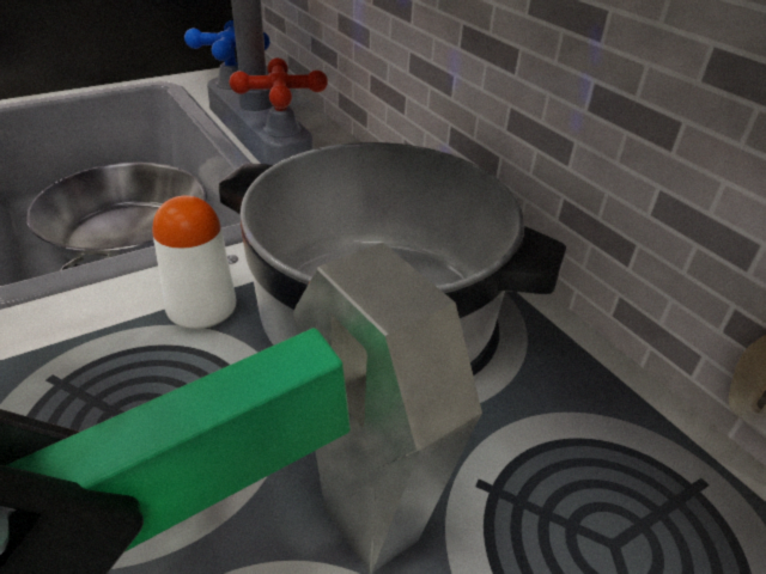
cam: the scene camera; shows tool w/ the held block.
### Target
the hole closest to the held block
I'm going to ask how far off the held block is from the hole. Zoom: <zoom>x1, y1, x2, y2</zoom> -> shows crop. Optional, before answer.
<zoom>30, 140, 420, 530</zoom>
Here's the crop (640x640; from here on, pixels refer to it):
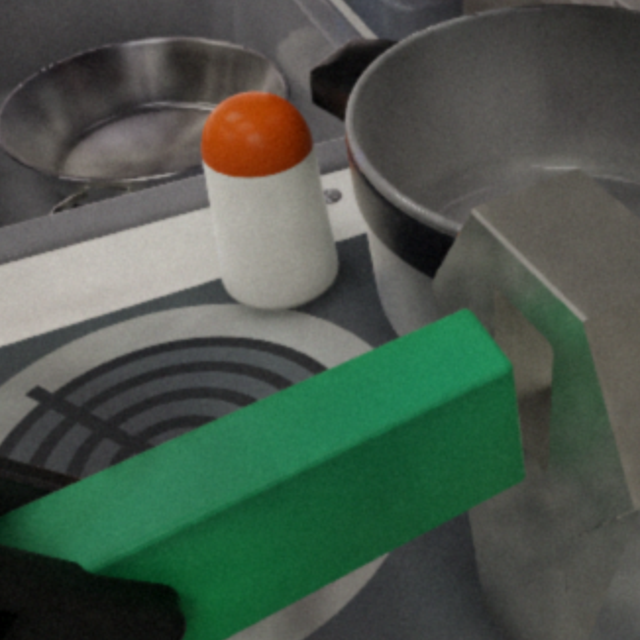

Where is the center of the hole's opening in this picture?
[521, 383]

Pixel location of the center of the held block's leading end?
[500, 394]

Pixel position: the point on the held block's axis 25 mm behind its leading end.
[349, 468]

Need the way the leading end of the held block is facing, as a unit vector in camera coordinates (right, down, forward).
[0.85, -0.37, 0.37]

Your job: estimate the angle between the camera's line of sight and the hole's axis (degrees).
68

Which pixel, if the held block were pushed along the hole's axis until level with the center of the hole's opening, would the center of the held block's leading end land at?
[522, 383]

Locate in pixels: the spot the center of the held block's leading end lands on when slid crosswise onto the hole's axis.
[499, 394]

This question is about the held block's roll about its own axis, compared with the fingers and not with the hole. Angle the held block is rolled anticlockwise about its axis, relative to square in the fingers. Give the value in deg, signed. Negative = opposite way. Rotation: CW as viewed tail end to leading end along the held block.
-9

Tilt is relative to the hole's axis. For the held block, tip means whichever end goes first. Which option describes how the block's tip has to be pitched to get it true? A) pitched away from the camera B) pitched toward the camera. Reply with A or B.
A

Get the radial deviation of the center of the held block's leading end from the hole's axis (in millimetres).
0
